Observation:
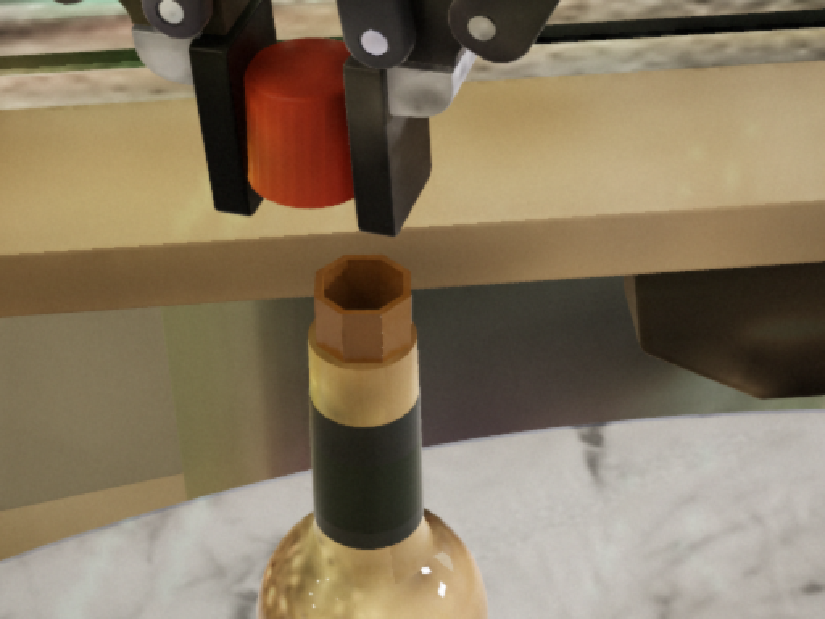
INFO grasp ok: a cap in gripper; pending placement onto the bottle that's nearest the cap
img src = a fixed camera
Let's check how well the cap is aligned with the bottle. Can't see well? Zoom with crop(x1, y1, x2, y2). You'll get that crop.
crop(160, 20, 540, 400)
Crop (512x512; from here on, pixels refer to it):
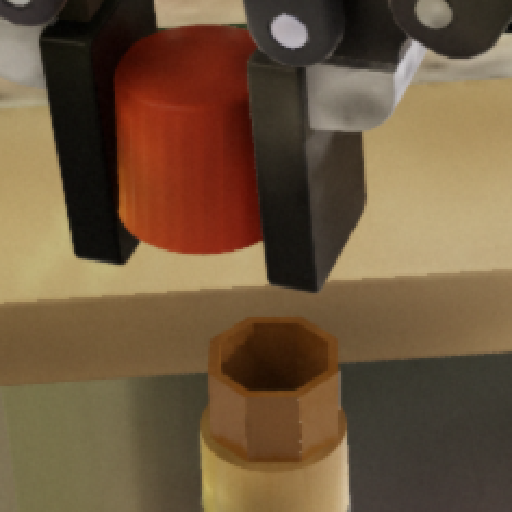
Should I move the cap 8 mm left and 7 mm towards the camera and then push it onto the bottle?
Not yet. That move goes the wrong way. Tilt the cap's top 3° towards the camera, pivoting on its bottom. Move the cap 8 mm right and 7 mm towards the camera. Then push it straight on.
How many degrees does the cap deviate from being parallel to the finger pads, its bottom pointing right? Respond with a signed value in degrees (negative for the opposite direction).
-1
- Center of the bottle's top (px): (272, 355)
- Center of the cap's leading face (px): (204, 207)
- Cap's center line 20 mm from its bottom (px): (197, 76)
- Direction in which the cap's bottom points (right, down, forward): [0.02, 0.80, 0.60]
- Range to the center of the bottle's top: 37.0 cm
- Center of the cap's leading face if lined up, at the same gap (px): (268, 236)
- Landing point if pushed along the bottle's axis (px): (210, 326)
